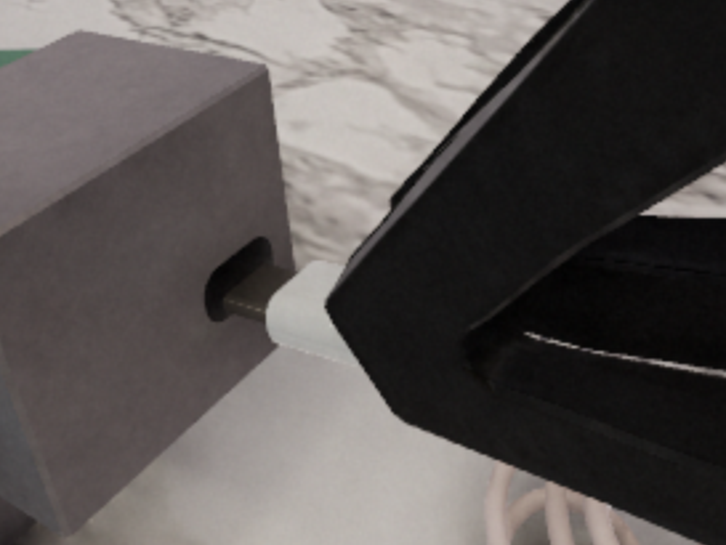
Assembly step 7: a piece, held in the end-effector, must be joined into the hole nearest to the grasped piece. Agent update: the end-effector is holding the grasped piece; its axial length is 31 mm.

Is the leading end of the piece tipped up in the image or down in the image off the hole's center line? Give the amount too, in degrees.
down, 4°
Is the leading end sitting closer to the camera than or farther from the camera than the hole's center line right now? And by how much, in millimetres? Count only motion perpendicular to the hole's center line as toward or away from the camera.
farther, 0.4 mm
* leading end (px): (246, 287)
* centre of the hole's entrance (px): (240, 279)
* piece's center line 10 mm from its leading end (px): (318, 306)
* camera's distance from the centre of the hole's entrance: 10.4 cm
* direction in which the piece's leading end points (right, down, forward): [-0.76, -0.19, 0.62]
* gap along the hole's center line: 0.9 mm
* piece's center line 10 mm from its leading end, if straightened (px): (319, 314)
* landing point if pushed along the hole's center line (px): (239, 285)
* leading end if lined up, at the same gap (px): (246, 281)
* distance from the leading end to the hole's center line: 0.8 mm
